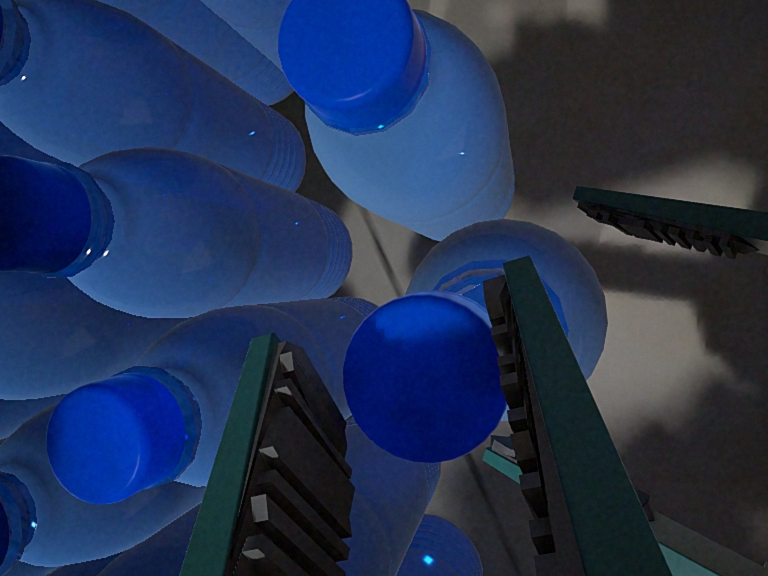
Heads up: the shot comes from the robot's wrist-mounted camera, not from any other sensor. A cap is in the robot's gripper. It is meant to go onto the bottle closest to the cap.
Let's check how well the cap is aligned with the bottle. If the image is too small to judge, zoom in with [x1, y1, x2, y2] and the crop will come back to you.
[300, 230, 630, 560]
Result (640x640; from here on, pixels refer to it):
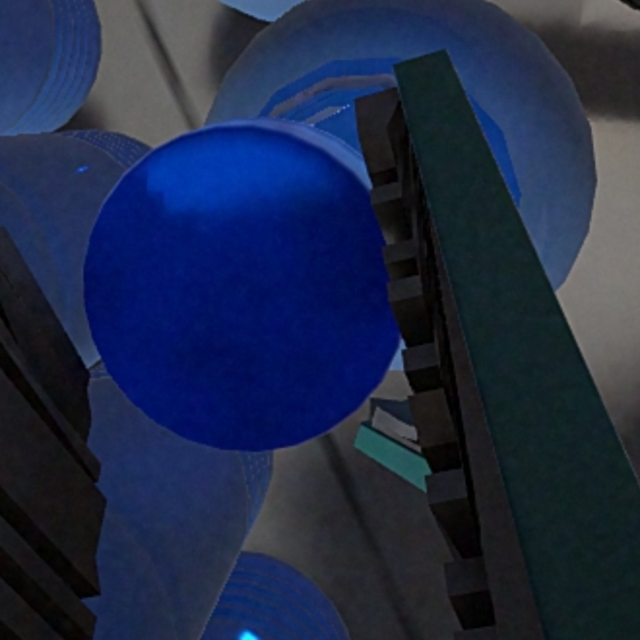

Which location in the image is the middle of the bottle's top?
[359, 212]

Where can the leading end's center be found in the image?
[261, 267]

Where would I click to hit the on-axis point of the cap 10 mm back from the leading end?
[242, 285]

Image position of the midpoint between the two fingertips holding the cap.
[212, 242]

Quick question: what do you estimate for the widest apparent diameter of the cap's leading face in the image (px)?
306 px

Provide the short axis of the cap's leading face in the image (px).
293 px

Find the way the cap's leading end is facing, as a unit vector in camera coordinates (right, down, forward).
[0.25, -0.01, 0.97]

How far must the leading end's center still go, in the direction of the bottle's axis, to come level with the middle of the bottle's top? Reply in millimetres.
Can't tell exactly when looking along the axis: probably 0 to 6 mm. A look from the side would help.

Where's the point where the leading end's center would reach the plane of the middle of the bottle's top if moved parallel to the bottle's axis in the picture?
[264, 265]

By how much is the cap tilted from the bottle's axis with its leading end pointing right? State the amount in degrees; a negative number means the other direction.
0

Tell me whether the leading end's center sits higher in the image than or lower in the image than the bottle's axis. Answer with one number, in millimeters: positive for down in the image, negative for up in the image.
5

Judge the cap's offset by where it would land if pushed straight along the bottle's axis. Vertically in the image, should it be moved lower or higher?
Higher
